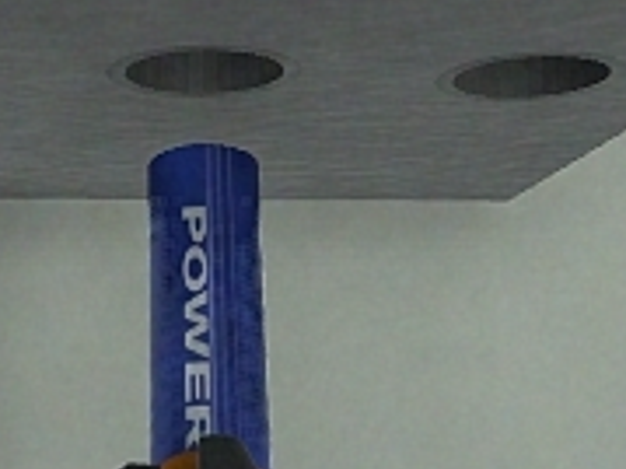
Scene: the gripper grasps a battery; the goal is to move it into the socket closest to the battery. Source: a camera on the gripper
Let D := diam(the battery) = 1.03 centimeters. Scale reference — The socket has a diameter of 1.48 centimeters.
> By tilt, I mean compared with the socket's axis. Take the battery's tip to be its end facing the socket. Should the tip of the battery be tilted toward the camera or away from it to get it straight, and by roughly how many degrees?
Toward the camera, 11°
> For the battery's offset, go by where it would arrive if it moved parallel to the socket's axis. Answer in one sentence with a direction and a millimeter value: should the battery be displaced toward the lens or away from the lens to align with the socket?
It should be displaced 3.5 mm toward the lens.
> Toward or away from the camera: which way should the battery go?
Toward the camera
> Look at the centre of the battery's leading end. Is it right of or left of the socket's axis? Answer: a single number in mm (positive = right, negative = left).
-0.3
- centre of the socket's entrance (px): [204, 72]
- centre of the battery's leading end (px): [202, 159]
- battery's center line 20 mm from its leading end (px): [208, 374]
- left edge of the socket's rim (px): [124, 74]
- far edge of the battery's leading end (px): [203, 180]
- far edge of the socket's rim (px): [204, 93]
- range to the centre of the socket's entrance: 13.6 cm
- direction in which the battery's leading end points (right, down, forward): [-0.02, -0.86, 0.51]
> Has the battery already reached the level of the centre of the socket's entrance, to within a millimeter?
no
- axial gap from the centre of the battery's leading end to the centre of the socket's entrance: 7.3 mm
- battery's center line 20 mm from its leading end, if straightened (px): [206, 382]
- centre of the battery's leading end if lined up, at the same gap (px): [205, 150]
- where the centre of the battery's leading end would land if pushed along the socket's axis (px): [201, 82]
